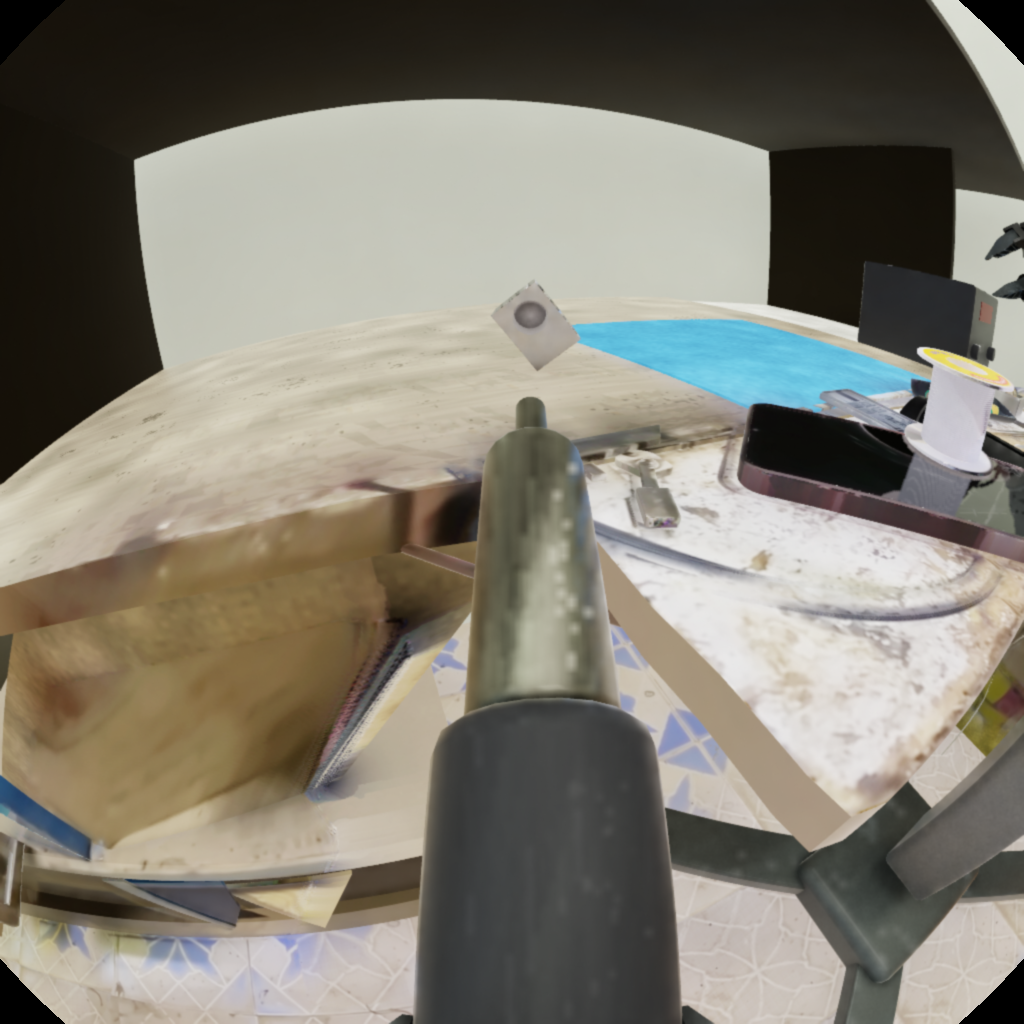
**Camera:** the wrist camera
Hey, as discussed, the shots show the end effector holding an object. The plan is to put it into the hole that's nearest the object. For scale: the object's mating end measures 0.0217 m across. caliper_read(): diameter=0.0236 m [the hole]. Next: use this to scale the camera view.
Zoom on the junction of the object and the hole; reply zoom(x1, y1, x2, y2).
zoom(260, 250, 720, 710)
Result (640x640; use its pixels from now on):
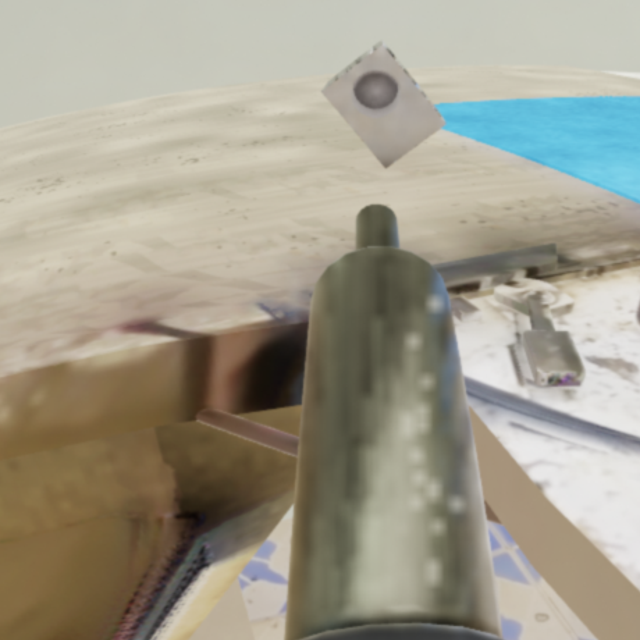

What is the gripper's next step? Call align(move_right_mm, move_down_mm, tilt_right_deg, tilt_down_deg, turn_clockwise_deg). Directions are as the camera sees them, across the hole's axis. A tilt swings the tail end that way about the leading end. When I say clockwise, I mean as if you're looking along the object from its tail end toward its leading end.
align(-0.3, -0.1, -2, -12, 0)
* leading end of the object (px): (376, 221)
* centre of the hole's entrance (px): (375, 94)
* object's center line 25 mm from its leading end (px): (380, 298)
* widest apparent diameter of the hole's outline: 49 px
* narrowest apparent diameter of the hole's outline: 47 px
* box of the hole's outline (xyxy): [351, 70, 400, 117]
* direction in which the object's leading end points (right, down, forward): [0.01, -0.67, 0.74]

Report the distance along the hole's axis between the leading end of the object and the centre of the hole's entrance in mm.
Unclear when looking along the axis: probably 185 to 219 mm. A look from the side would help.
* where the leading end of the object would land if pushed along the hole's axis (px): (376, 94)
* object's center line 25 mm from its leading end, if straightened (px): (376, 270)
